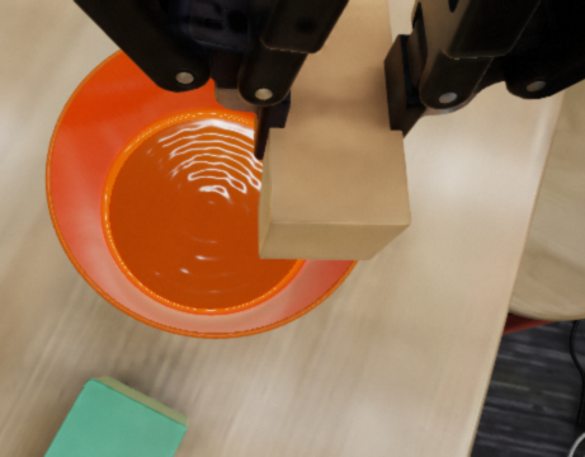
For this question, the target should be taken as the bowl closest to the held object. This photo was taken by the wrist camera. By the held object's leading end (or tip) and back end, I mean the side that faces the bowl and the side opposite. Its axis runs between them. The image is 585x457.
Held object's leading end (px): [310, 156]
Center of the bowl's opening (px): [217, 168]
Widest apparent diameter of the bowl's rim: 324 px
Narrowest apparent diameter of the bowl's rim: 300 px
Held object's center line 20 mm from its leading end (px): [321, 129]
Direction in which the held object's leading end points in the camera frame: [-0.04, 0.30, 0.95]
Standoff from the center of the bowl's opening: 6 mm
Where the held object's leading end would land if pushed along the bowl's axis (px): [306, 163]
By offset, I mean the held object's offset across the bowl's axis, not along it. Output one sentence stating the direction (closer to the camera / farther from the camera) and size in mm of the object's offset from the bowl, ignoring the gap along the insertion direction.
The object is 14 mm farther from the camera.
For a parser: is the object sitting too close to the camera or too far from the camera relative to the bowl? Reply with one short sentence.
It is too far from the camera.
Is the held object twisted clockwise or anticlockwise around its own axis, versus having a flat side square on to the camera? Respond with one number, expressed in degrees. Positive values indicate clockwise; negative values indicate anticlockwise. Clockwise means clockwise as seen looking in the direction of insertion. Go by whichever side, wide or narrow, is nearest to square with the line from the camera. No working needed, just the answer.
-22
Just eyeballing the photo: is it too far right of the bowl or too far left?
It's too far right.
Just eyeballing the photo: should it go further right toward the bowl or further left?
It should go further left.
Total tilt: 3°
